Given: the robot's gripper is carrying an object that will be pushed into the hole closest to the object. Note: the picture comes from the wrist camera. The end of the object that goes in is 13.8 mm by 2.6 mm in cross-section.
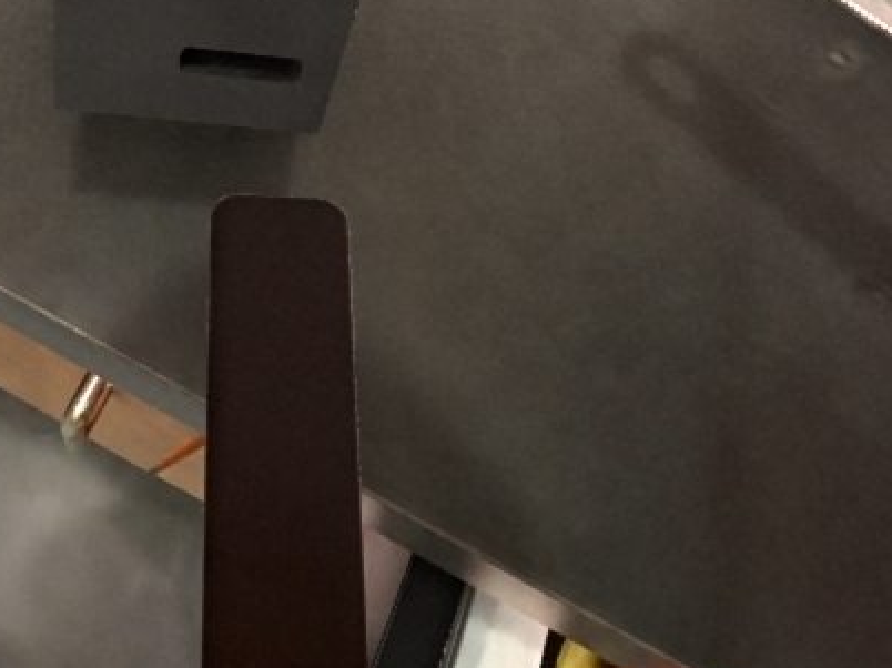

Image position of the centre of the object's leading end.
(279, 200)
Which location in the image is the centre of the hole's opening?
(240, 65)
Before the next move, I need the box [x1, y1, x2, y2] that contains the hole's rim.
[177, 46, 304, 84]
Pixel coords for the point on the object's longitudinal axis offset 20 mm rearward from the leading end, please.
(281, 374)
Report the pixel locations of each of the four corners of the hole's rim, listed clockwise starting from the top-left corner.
(181, 46), (304, 59), (297, 84), (177, 71)
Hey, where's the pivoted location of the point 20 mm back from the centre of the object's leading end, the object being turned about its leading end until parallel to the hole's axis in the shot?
(295, 376)
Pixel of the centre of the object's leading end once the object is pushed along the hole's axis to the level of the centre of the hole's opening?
(266, 58)
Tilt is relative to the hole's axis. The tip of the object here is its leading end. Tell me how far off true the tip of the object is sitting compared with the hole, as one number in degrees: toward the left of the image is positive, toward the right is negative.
-3.3°
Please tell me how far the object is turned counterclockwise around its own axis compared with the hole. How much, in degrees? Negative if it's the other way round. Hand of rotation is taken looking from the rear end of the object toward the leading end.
+5.9
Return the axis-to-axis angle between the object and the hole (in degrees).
3.4
